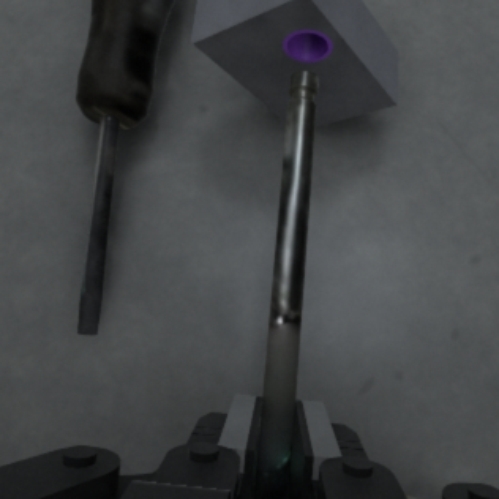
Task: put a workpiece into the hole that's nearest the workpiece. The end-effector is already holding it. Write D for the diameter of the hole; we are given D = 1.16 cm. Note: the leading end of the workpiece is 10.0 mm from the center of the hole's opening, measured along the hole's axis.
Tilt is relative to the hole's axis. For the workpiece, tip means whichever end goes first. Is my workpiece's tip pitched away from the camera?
No.
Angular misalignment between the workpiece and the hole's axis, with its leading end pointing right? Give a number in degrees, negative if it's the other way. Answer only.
0
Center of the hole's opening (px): (307, 46)
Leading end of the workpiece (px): (304, 77)
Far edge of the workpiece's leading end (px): (303, 85)
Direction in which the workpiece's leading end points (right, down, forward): [0.09, -0.96, 0.26]
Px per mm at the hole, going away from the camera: 2.3
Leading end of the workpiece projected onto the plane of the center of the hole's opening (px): (306, 47)
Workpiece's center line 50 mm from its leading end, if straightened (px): (291, 248)
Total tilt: 4°
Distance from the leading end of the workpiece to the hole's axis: 1 mm
